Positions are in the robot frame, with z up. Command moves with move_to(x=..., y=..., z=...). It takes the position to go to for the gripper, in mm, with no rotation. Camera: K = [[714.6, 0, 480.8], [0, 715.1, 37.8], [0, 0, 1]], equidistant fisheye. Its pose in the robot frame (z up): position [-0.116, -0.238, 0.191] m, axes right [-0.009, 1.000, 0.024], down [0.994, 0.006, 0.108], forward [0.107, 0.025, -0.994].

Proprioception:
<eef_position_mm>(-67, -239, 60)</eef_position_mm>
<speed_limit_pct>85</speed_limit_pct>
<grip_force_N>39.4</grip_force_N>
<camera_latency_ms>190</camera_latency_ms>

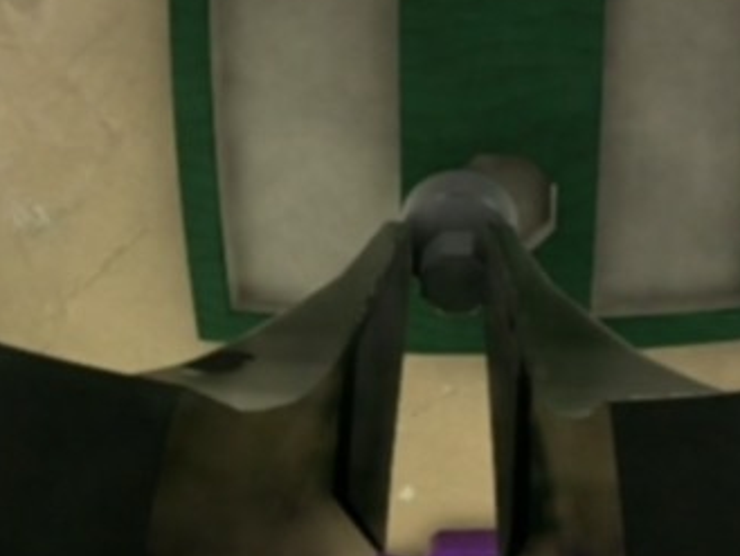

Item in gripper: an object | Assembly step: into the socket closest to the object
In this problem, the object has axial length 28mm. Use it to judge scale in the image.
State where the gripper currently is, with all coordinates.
(-67, -239, 60)
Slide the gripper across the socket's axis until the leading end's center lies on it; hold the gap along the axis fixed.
move_to(x=-62, y=-229, z=60)
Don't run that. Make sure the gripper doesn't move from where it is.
move_to(x=-67, y=-239, z=60)
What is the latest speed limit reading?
85%
